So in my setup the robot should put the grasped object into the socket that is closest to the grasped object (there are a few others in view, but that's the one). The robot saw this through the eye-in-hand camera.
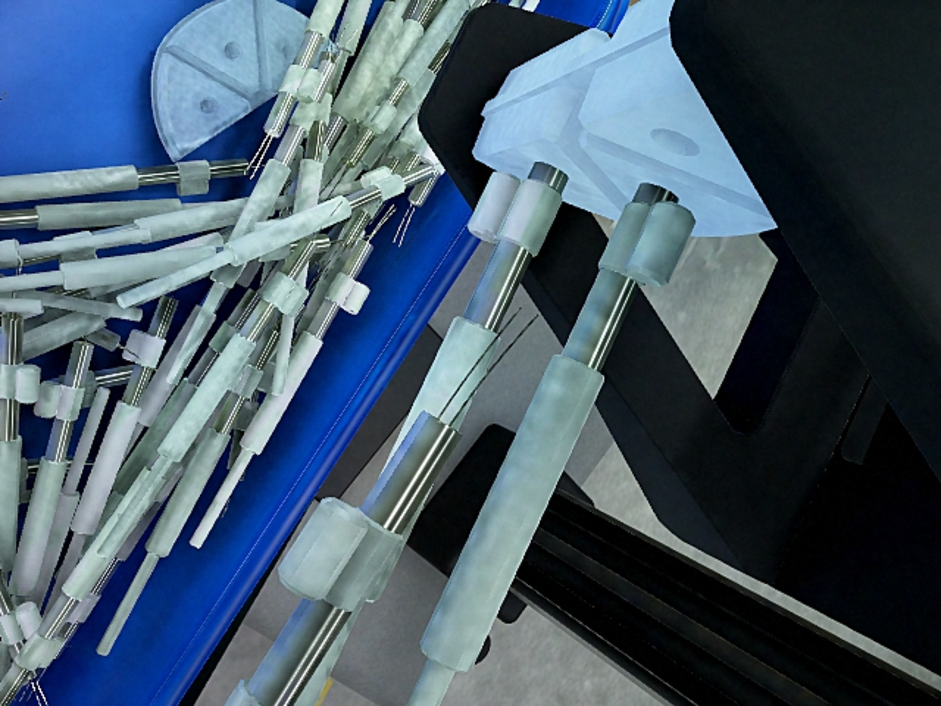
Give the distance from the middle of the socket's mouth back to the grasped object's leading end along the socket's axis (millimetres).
15.1 mm

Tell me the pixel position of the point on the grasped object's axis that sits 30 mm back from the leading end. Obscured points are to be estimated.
x=297, y=675

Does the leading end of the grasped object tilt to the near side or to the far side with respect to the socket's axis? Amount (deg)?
far side, 1.3°

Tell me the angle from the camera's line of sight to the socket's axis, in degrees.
68.1°

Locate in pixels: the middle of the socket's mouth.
x=676, y=138

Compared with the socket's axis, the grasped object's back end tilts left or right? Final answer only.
left

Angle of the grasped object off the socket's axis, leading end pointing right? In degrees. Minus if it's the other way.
7.2

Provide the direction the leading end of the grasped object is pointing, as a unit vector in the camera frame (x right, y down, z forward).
[0.54, -0.84, 0.07]

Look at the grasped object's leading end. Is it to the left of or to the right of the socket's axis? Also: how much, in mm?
left, 4.4 mm

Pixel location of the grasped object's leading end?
x=528, y=310

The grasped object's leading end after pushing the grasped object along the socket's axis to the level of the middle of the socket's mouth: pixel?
x=616, y=123

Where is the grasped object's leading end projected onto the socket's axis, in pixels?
x=587, y=333

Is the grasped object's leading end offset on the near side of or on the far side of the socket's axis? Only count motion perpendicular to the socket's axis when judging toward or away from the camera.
far side

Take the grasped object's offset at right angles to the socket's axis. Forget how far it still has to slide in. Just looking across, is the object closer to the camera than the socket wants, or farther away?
farther away

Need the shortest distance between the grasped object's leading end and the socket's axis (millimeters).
4.7 mm
